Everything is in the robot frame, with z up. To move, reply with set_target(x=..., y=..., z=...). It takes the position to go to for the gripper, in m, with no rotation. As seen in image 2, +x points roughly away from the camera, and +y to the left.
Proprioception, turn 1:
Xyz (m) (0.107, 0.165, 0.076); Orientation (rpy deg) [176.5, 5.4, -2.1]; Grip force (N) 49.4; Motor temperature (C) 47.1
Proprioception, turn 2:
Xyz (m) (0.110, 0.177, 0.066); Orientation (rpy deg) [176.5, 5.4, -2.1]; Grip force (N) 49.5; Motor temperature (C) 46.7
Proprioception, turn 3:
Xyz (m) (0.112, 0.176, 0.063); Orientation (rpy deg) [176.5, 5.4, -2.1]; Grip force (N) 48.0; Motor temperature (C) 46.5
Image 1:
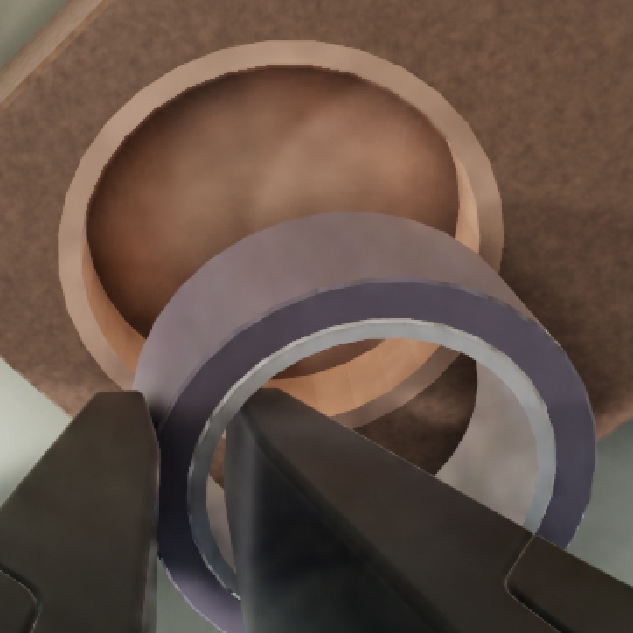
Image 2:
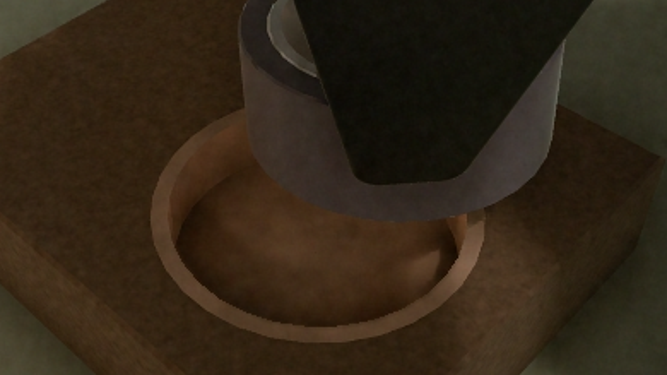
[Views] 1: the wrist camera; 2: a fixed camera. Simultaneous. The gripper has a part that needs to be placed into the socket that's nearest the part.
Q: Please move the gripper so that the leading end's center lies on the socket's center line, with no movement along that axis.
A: set_target(x=0.108, y=0.186, z=0.063)

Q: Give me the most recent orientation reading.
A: [176.5, 5.4, -2.1]

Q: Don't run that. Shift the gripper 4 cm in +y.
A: set_target(x=0.112, y=0.216, z=0.063)
